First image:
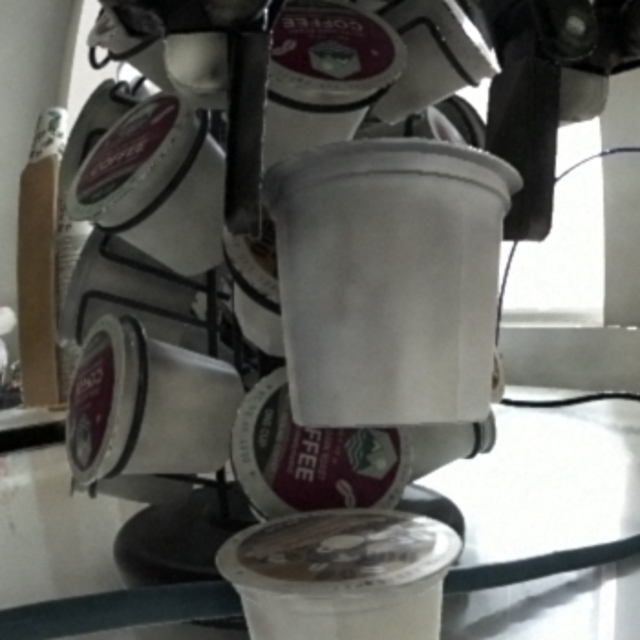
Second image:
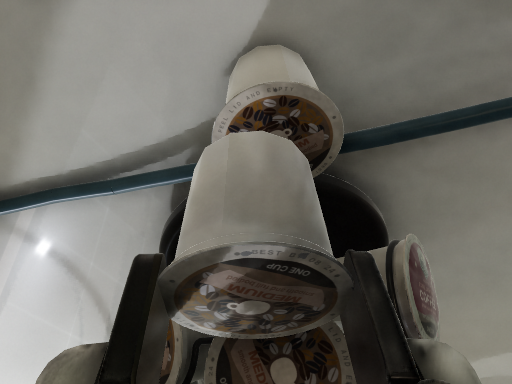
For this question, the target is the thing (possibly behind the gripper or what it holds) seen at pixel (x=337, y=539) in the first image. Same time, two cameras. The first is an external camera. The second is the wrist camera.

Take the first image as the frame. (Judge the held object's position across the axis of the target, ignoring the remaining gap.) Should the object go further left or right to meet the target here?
left
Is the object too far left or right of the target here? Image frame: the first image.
right
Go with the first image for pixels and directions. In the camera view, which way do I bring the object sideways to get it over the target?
To the left
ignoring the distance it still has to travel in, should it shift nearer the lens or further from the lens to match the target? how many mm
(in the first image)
further from the lens, 5 mm
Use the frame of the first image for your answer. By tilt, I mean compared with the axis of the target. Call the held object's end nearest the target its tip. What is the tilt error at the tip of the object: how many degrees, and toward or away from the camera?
4.7° toward the camera
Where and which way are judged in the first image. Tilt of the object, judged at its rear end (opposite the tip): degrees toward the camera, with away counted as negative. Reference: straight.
-4.7°
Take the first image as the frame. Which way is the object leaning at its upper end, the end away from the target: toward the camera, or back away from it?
Back away from it
